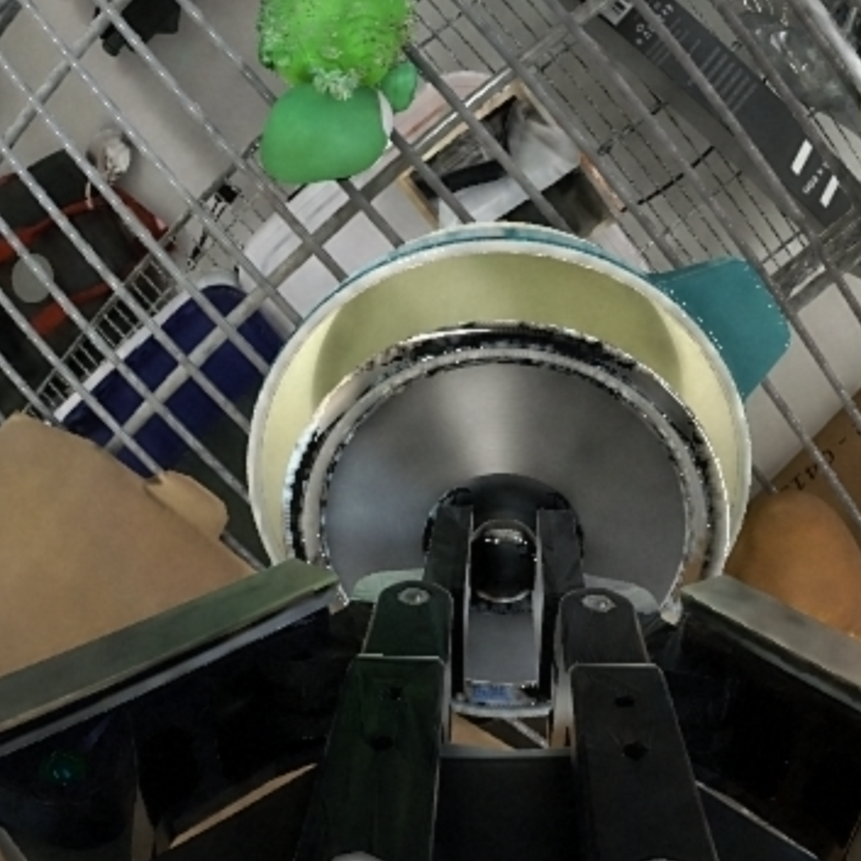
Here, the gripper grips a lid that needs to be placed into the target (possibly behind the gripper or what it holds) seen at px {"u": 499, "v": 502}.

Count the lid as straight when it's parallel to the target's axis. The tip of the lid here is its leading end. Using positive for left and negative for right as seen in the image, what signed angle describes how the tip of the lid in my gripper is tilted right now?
-3°
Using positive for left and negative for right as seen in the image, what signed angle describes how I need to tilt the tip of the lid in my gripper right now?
3°
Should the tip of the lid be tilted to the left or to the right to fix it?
The tip should be tilted to the left.
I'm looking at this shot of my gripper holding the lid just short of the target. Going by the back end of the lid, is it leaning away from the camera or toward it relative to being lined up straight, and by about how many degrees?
Toward the camera, 5°
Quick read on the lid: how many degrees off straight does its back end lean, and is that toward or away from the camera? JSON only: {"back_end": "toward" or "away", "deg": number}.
{"back_end": "toward", "deg": 5}
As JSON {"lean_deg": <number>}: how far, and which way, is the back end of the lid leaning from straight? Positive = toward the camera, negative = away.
{"lean_deg": 5}
